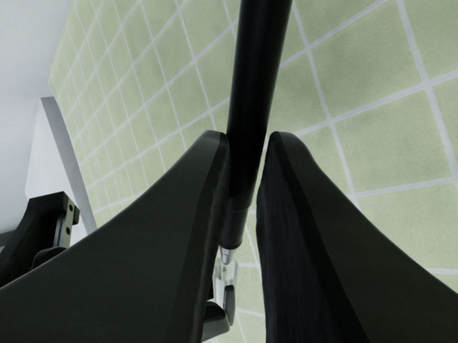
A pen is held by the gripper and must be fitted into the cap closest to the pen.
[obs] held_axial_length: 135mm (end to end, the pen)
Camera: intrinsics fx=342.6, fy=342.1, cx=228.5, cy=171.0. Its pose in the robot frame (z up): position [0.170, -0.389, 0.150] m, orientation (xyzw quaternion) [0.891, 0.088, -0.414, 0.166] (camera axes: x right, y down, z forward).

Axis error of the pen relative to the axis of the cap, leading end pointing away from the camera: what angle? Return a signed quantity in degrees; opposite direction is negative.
-1

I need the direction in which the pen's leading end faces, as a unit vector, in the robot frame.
[-0.37, -0.90, -0.23]

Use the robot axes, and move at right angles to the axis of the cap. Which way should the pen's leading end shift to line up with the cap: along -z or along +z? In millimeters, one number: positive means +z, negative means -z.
1.3

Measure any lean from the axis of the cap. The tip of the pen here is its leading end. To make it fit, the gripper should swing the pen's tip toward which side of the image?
Right

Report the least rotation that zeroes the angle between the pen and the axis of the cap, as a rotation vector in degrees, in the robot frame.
[4, -2, 1]

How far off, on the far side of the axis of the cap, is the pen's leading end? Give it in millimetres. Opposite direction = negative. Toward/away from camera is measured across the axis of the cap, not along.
2.1

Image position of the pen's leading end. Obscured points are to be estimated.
(226, 261)

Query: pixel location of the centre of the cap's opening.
(225, 268)

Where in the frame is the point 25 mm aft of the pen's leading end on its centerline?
(232, 222)

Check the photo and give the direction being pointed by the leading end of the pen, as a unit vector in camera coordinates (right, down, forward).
[-0.08, 0.67, 0.73]

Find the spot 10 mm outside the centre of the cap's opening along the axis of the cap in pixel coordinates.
(225, 255)

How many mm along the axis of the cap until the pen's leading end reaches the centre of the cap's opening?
1.5 mm

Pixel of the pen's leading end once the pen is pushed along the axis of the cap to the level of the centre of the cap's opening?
(226, 263)
